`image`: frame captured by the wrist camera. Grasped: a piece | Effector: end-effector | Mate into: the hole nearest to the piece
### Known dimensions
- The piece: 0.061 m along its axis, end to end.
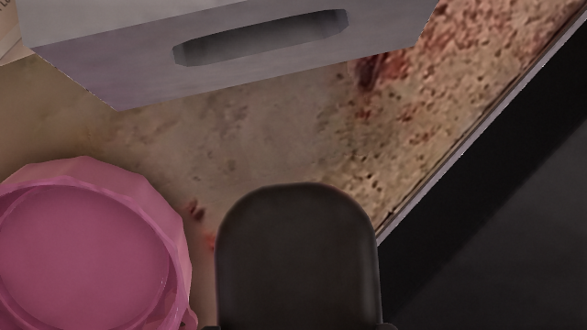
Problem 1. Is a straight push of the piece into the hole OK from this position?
Not yet. Tilt the piece's rear end 9.2° right, pivoting on its leading end. Move the piece 10 mm to the near side. Then guide it straight in.
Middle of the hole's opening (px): (261, 38)
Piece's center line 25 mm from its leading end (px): (299, 325)
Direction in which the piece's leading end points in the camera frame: [-0.06, -0.99, 0.12]
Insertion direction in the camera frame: [-0.22, -0.97, 0.13]
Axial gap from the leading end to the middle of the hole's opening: 24 mm
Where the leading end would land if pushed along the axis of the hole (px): (263, 56)
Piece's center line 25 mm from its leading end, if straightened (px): (322, 322)
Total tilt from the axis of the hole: 9.2°
